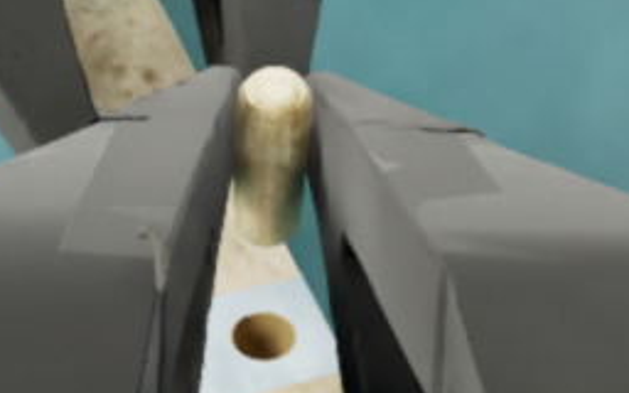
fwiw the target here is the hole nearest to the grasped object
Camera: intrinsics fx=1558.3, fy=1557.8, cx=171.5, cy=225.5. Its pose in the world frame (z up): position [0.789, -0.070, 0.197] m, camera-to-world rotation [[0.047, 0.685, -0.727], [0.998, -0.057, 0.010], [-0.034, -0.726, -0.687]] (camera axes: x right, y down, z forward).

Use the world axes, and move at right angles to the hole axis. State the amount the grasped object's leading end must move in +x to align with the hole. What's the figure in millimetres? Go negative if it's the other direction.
2
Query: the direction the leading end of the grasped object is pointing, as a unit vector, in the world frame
[-0.21, -0.02, -0.98]
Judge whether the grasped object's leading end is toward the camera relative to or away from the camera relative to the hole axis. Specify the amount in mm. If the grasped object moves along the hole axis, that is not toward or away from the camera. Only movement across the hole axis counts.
away, 2 mm
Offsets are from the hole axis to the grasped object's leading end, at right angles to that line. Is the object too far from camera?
Yes
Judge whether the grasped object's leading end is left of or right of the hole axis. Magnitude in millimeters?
0 mm
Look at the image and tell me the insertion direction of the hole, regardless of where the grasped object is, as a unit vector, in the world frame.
[0.00, 0.00, -1.00]
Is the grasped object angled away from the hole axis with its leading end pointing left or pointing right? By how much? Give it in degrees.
left, 2 deg
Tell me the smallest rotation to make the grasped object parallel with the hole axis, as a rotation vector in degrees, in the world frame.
[1, -12, 0]
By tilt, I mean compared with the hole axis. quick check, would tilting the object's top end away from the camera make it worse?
no
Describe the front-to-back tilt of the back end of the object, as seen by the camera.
Leaning toward the camera
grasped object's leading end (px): [266, 224]
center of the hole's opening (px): [263, 336]
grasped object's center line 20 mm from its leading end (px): [273, 118]
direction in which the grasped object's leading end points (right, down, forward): [0.01, 0.57, 0.82]
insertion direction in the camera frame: [0.03, 0.73, 0.69]
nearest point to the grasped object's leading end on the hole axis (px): [264, 237]
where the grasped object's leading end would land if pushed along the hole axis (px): [265, 323]
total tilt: 12 deg
